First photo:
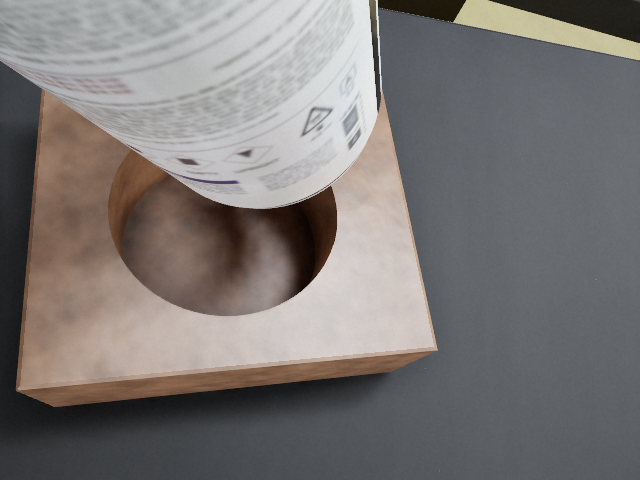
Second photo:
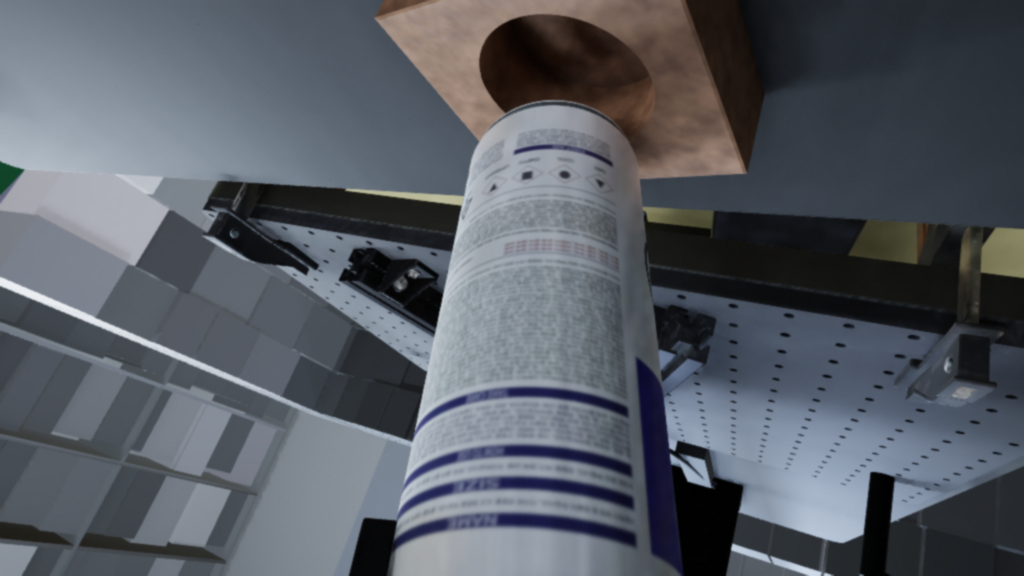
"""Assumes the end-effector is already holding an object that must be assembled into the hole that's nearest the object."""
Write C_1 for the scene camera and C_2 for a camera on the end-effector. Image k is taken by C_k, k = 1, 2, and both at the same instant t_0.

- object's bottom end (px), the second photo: (553, 171)
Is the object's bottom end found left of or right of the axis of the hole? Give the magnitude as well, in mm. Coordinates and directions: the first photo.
right, 5 mm
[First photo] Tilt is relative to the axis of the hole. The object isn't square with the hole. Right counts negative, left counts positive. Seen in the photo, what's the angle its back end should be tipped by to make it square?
-19°
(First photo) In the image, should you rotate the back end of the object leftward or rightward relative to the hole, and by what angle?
Rightward, 19°
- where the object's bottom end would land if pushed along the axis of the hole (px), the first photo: (258, 138)
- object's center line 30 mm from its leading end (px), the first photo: (231, 39)
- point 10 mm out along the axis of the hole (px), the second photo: (555, 111)
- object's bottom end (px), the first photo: (266, 101)
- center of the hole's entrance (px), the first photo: (228, 206)
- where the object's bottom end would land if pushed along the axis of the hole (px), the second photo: (567, 133)
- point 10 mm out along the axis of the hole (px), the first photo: (231, 188)
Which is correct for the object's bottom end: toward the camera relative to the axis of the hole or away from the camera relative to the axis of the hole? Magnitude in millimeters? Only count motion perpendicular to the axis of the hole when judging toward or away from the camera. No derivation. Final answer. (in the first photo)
away, 24 mm
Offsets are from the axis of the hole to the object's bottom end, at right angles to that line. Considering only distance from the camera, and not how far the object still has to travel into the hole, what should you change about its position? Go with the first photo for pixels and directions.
Move it closer to the camera
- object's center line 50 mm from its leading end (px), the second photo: (548, 268)
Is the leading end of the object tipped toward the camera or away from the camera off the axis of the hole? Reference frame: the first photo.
away
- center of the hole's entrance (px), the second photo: (564, 88)
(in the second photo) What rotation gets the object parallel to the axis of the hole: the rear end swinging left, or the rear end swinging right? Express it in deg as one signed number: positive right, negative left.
-10
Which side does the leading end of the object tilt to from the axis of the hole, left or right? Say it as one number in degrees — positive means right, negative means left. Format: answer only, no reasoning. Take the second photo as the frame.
-10
